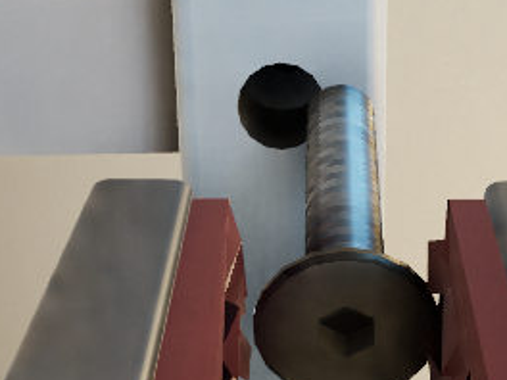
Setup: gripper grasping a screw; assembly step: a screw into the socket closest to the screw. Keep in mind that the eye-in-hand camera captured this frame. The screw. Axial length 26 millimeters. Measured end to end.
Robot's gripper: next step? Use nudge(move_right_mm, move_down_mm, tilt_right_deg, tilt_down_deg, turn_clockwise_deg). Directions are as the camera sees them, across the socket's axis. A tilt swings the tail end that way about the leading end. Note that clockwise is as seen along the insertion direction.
nudge(-4.2, 0.3, 1, -14, 0)
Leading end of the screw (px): [340, 111]
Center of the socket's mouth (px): [281, 106]
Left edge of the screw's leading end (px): [306, 110]
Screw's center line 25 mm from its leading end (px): [346, 323]
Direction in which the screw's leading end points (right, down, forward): [0.00, -0.60, 0.80]
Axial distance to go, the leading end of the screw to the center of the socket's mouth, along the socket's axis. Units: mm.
Can't tell exactly from nearly end-on: about 0 to 8 mm. A look from the side would help.
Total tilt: 14°
